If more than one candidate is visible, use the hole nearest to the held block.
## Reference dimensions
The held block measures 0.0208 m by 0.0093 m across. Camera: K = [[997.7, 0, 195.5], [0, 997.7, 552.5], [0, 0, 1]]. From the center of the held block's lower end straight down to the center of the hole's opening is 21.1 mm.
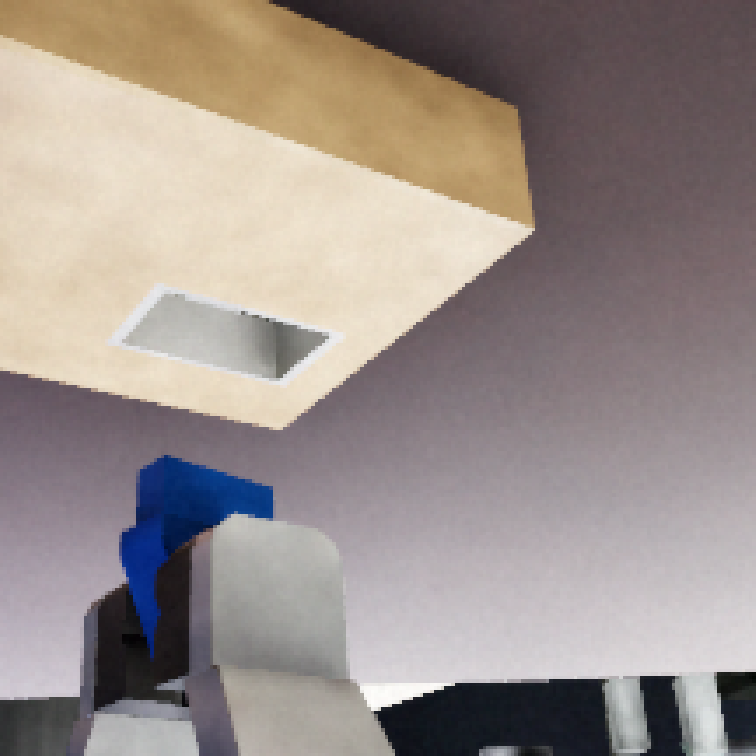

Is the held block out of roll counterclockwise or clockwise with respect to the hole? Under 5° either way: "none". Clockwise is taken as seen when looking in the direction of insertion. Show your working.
Across its leading end, its midline runs from (150,463) to (259,495)
Matched to the hole, that would run from (145,466) to (264,491)
So it's rolled about 9° clockwise
Answer: Clockwise
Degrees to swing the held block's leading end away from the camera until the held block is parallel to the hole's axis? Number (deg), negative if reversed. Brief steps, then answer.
Leading end at (207,479)
10 mm back along its center line: (206,549)
If it were straight, that would be at (208,550)
The difference has a component of 0.2 px toward the camera
At about 2.54 px/mm, that's 0.2 / 2.54 = 0.1 mm
Its back end leans asin(0.1 / 10) = 1° that way, so its leading end points away from the camera
Answer: -1
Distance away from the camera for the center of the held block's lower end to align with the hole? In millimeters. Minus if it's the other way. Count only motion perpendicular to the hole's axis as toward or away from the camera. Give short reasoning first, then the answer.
Leading end at (207,479), hole at (226,339)
Gap along the axis ≈ 21.1 mm
Pushed straight in, it lands at (204,341)
Its miss has a component of 1.8 px away from the camera
Scale that way ≈ 3.76 px/mm
Offset = 1.8 / 3.76 = 0.5 mm
Answer: -0.5
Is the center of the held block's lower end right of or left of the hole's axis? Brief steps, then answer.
Leading end at (207,479), hole at (226,339)
Gap along the axis ≈ 21.1 mm
Pushed straight in, it lands at (204,341)
Its miss has a component of 21.2 px left
Scale that way ≈ 7.11 px/mm
Offset = 21.2 / 7.11 = 3.0 mm
Answer: Left
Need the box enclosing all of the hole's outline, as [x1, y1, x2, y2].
[120, 289, 332, 381]
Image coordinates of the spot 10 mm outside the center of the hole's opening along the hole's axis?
(227,403)
